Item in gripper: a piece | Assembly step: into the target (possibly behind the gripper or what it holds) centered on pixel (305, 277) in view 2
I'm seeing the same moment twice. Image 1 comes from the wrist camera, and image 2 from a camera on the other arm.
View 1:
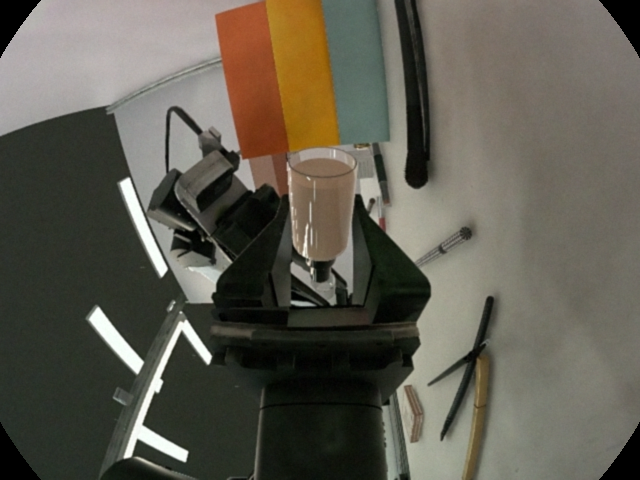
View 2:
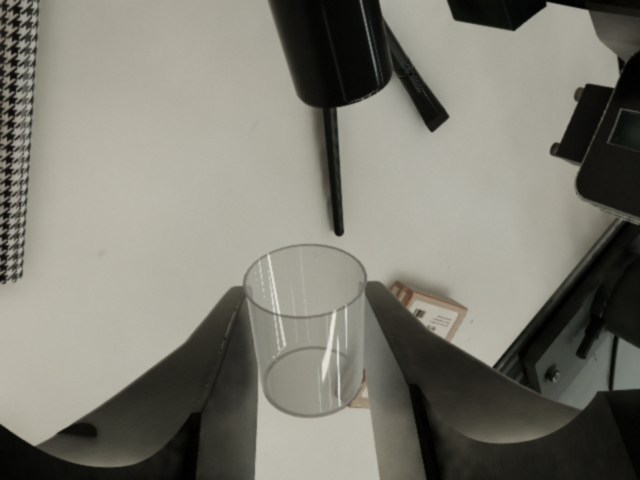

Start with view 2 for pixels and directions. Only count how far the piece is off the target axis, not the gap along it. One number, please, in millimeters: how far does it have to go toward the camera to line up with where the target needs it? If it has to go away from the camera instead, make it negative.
+5.8 mm
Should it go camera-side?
Yes.
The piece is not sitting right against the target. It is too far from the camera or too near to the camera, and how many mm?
Too far from the camera, by 5.8 mm.
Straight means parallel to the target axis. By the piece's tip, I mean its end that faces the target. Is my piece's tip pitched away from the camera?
Yes.
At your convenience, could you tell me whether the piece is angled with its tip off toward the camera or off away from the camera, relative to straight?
Away
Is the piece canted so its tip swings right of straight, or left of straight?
Right
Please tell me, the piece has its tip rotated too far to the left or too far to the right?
Too far to the right.
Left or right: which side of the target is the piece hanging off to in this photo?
right
